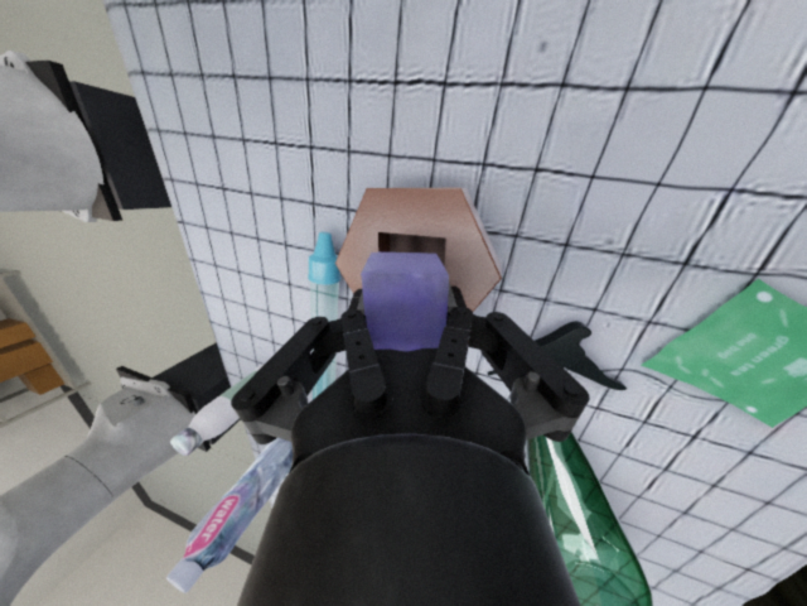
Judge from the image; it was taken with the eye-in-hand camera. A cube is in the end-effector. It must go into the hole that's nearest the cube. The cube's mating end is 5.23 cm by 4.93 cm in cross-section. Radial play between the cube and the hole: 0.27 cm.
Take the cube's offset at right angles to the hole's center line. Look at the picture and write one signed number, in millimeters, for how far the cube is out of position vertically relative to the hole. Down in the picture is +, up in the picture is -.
+7.9 mm
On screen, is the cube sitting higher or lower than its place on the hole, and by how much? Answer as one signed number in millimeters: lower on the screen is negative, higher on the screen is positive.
-7.9 mm
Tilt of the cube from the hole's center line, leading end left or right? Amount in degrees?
Left, 17°
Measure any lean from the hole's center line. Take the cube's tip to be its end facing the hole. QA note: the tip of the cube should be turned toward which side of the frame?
Right
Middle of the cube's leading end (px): [404, 284]
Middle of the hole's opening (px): [410, 270]
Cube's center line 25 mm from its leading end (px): [403, 297]
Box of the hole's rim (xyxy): [377, 232, 446, 307]
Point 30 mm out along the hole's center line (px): [397, 282]
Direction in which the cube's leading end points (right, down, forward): [0.02, -0.41, 0.91]
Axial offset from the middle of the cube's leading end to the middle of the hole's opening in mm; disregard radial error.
Can't tell exactly from this far: probably 2 to 23 mm. A closer look would settle it.
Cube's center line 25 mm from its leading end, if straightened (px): [393, 296]
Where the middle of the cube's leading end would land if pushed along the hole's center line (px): [409, 279]
